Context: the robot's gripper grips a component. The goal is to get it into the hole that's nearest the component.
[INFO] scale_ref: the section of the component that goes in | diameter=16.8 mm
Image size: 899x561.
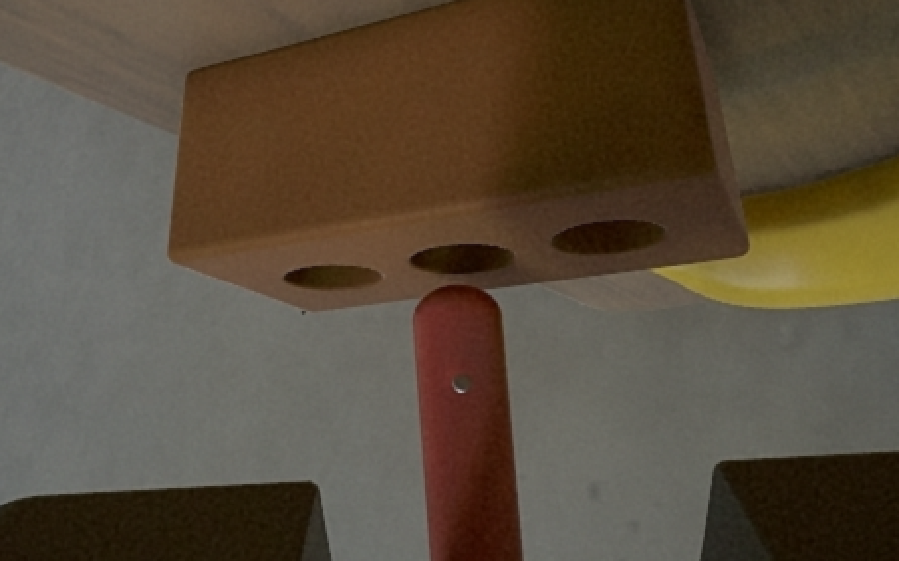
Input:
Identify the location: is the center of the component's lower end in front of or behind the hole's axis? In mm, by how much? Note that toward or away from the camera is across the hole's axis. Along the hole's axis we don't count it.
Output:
behind, 1.6 mm

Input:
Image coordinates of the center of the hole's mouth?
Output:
[462, 258]

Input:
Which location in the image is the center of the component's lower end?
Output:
[454, 288]

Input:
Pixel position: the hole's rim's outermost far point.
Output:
[462, 272]

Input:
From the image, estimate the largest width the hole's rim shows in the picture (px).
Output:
105 px

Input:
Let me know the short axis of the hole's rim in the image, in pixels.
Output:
28 px

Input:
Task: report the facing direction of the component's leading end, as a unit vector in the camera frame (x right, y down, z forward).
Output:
[-0.05, -0.88, 0.47]

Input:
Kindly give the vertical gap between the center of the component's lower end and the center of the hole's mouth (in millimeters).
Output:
5.1 mm

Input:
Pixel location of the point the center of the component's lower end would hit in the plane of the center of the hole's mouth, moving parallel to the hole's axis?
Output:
[453, 261]

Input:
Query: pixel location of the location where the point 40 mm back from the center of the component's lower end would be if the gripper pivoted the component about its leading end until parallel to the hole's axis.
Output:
[469, 524]
